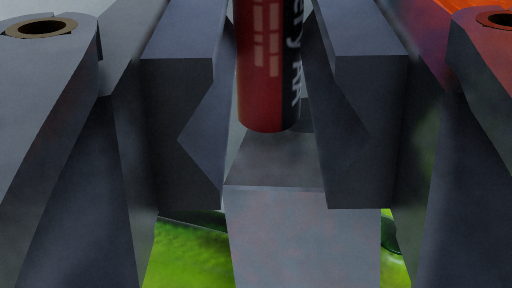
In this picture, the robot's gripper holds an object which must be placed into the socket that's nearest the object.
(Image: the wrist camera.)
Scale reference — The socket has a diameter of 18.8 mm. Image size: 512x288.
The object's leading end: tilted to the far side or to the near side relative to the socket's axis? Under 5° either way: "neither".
far side
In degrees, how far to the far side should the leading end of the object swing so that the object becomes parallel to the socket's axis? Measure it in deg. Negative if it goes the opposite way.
-6
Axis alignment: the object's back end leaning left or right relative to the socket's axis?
right
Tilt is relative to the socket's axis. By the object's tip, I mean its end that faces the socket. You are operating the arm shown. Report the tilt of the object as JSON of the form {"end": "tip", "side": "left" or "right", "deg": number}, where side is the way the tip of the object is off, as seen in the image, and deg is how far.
{"end": "tip", "side": "left", "deg": 5}
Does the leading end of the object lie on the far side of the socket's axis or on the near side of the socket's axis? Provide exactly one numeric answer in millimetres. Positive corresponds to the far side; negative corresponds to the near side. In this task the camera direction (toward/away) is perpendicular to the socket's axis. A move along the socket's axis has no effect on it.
-5.3
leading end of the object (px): [268, 121]
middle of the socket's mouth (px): [313, 113]
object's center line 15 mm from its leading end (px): [268, 61]
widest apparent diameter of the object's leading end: 60 px
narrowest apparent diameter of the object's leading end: 33 px
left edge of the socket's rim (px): [273, 116]
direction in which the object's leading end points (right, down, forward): [0.02, 0.81, 0.58]
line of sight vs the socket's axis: 63°
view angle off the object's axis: 57°
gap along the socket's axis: 1.6 mm
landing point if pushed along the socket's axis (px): [269, 127]
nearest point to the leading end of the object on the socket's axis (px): [313, 107]
